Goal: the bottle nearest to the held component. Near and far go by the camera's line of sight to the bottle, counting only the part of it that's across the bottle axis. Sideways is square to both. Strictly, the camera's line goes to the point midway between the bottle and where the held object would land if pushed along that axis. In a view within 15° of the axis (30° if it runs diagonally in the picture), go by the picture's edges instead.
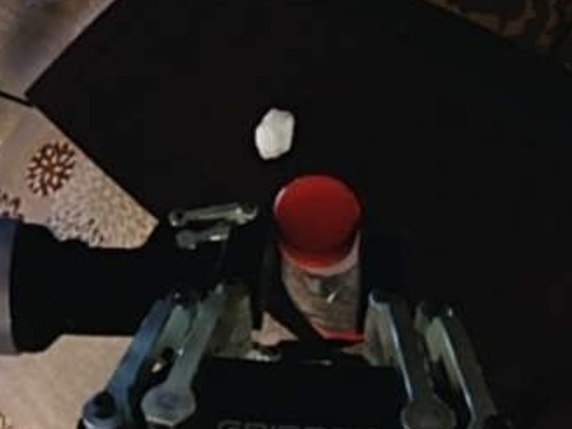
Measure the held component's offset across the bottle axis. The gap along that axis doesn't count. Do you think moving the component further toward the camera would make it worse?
Yes
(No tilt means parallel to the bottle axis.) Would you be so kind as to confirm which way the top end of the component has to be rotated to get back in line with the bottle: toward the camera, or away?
Away
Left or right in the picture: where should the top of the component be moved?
Left
